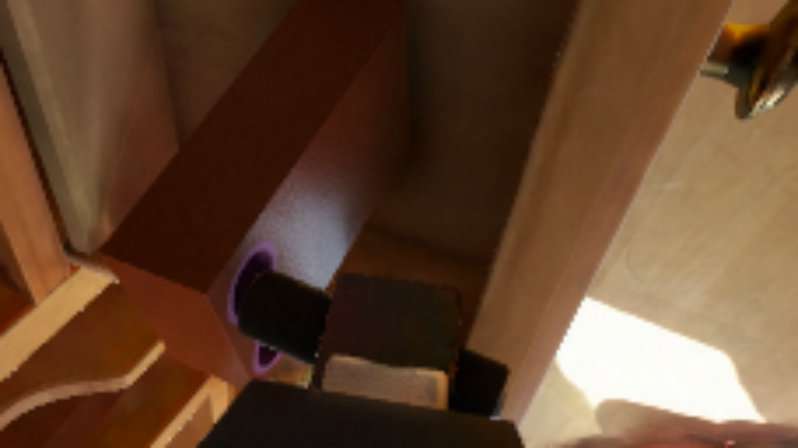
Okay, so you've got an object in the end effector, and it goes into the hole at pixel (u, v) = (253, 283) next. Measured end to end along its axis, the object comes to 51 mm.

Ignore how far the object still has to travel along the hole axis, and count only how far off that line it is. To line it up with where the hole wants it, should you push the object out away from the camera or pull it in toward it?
Push out
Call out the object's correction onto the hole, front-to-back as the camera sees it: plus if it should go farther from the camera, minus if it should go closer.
+8.3 mm
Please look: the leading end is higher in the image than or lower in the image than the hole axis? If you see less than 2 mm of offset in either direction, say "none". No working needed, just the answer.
Lower
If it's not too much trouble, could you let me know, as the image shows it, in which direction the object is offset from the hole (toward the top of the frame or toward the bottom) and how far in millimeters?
Toward the bottom of the frame, 3.3 mm
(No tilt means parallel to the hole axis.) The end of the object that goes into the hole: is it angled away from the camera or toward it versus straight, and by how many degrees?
Toward the camera, 5°
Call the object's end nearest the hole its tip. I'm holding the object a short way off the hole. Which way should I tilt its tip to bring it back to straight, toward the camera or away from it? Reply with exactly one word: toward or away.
away
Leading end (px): [253, 300]
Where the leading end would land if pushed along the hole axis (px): [230, 291]
